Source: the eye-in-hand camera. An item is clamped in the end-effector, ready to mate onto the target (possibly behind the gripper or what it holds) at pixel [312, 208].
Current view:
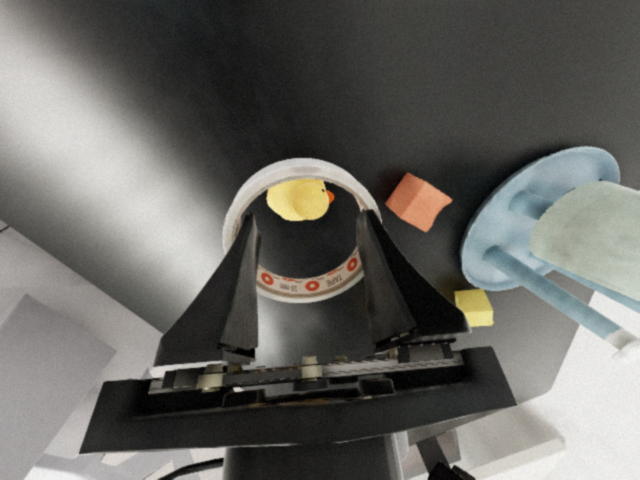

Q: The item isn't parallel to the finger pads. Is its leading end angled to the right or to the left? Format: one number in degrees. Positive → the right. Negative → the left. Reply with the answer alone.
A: -4.2
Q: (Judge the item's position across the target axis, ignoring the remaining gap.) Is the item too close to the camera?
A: No.
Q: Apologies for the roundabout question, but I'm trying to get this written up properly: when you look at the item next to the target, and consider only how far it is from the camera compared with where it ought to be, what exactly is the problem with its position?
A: It's too far from the camera
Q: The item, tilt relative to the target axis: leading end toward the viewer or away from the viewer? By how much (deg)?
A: toward, 0.4°
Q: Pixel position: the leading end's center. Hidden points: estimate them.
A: x=304, y=231
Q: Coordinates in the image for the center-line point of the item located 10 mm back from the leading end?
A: x=305, y=239
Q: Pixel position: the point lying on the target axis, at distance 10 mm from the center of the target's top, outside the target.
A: x=314, y=213
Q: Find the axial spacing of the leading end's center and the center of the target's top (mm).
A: 25.3 mm
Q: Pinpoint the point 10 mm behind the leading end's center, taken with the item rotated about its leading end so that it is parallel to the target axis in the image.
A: x=305, y=239
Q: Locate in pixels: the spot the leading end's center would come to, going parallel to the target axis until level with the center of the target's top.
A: x=300, y=215
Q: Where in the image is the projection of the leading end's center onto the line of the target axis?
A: x=318, y=223
